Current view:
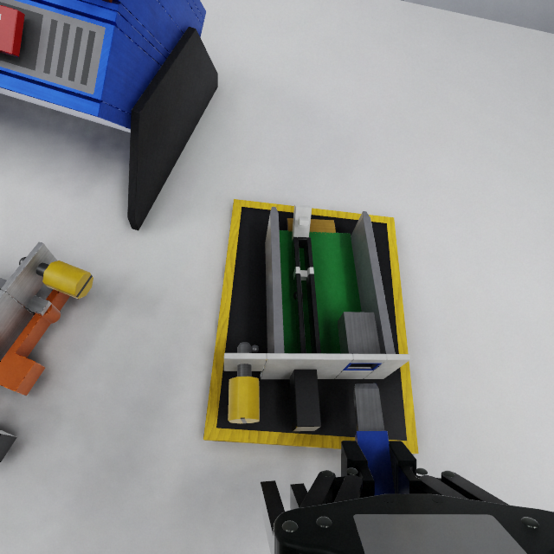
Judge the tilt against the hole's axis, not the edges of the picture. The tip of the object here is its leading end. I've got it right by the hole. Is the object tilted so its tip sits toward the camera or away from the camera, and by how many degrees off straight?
Tip away from the camera, 5.2°

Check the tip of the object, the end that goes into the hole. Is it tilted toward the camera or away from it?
Away from it

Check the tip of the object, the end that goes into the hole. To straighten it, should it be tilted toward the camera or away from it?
Toward the camera
